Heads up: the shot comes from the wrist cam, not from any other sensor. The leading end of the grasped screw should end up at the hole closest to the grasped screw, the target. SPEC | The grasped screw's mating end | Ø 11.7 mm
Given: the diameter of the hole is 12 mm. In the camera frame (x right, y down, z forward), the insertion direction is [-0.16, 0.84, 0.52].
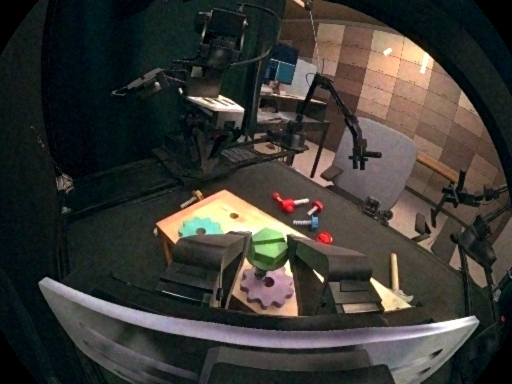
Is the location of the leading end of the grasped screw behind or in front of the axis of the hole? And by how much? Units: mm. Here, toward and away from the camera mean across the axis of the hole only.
1.4 mm behind
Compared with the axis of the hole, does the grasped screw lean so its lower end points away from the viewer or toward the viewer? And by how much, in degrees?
9.7° away
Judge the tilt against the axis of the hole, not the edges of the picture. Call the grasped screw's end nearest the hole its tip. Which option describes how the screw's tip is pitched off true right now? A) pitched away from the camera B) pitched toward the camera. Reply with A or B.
A
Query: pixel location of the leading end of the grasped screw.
(259, 275)
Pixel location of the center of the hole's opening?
(268, 281)
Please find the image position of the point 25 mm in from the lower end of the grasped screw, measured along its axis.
(263, 263)
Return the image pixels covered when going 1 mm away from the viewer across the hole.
0.8
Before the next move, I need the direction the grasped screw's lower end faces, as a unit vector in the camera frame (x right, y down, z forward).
[-0.10, 0.75, 0.66]
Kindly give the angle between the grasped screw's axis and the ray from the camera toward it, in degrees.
25.6
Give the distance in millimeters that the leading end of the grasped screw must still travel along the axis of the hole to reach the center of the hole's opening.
3.6 mm
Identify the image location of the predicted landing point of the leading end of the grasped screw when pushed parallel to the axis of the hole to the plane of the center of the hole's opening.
(258, 277)
